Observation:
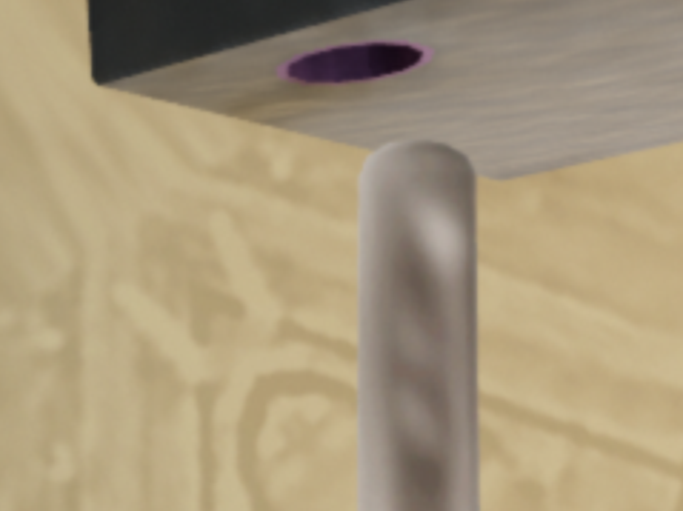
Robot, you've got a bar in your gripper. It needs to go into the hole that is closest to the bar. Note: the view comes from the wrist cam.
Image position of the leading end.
(415, 139)
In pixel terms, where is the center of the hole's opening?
(355, 63)
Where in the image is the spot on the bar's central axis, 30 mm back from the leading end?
(420, 442)
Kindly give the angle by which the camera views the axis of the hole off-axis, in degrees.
75.2 deg
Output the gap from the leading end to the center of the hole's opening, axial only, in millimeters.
8 mm
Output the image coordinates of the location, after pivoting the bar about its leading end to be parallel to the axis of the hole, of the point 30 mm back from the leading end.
(457, 441)
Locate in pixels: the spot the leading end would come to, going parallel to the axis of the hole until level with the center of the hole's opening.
(405, 62)
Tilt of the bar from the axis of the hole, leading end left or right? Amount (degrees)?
right, 6.8 deg
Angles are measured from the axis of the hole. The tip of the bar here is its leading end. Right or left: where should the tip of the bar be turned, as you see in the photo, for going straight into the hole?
left
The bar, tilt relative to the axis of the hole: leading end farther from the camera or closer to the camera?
closer
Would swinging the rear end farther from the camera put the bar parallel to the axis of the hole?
no
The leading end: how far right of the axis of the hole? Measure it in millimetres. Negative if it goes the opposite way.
+5
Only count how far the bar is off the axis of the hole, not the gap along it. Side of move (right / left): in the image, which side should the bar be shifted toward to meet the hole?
Left
